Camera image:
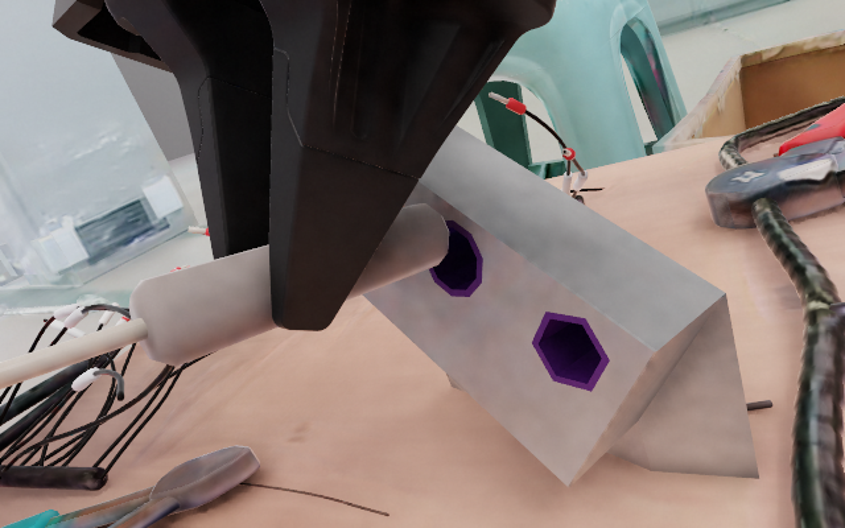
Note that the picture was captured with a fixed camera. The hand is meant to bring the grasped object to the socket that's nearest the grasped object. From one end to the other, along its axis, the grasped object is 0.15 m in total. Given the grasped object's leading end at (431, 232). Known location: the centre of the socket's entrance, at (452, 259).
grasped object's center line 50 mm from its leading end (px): (260, 289)
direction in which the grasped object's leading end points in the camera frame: [0.71, -0.27, 0.65]
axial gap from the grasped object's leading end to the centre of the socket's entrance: 5.9 mm
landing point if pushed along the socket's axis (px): (447, 226)
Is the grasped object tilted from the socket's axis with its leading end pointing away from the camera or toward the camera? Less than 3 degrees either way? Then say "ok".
ok
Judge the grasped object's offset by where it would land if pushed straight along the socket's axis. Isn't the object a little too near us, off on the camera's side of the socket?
Yes
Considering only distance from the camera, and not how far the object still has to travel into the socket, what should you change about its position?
Move it farther from the camera
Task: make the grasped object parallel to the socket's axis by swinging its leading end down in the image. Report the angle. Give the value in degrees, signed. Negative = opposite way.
-1
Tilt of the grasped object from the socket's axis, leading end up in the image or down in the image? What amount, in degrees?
down, 1 degree
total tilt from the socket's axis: 1 degree
